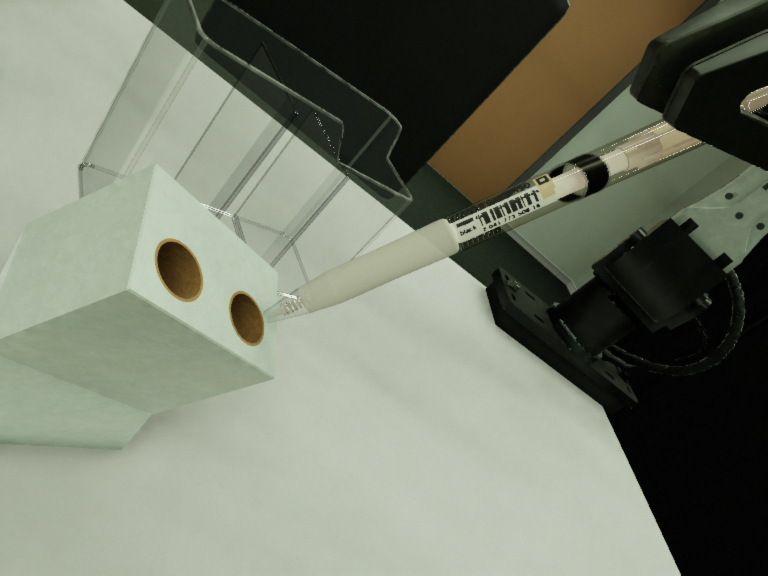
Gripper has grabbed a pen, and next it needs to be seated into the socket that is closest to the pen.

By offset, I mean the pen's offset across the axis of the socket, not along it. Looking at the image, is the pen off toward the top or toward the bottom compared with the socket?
It's off toward the bottom of the image.
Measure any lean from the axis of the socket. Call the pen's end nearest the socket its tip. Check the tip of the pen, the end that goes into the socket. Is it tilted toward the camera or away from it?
Toward the camera
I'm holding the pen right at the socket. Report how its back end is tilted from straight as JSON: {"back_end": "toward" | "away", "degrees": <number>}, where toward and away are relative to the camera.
{"back_end": "away", "degrees": 14}
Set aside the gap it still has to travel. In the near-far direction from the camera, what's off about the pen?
It's too far from the camera.
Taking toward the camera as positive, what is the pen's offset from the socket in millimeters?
-4.4 mm
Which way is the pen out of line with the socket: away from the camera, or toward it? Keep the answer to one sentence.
It is out of line away from the camera.
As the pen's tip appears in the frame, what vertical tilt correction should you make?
Tip tilted up
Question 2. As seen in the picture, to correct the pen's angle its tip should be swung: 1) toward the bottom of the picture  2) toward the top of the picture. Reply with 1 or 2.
2
